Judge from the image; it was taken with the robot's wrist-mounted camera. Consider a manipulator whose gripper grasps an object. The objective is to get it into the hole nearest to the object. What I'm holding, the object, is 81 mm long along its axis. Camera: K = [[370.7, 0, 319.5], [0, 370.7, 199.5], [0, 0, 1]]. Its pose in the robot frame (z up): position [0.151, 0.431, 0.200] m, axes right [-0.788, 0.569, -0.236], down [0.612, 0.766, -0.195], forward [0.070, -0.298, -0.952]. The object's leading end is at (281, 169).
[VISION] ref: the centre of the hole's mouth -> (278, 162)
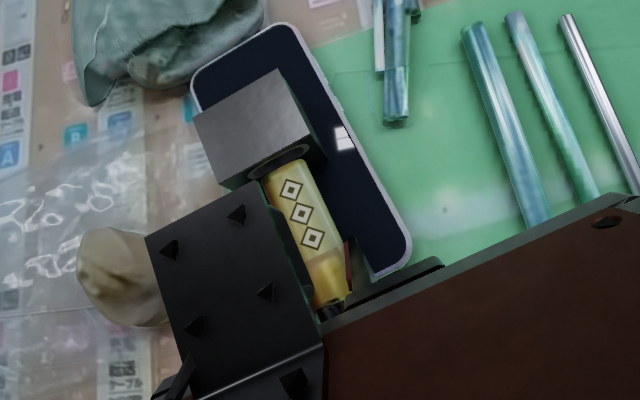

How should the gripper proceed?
Tilt the object's back end 2° to the near side, pivoting on its leading end. Move the object 5.7 mm to the near side. Then guide it straight in.
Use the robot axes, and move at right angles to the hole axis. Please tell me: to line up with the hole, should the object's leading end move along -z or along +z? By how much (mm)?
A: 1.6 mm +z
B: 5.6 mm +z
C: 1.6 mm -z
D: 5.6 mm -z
B
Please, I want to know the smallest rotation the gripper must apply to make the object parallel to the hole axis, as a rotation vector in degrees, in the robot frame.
[2, 0, 1]
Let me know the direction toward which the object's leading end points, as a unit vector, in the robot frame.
[-0.20, -0.98, 0.04]
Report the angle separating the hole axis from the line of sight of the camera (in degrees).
66
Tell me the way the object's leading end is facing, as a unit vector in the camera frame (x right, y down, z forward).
[-0.41, -0.88, 0.24]
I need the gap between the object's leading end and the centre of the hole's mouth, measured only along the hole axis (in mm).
1.7
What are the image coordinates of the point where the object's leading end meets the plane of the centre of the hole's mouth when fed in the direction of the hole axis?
(280, 166)
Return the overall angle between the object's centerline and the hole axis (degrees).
2
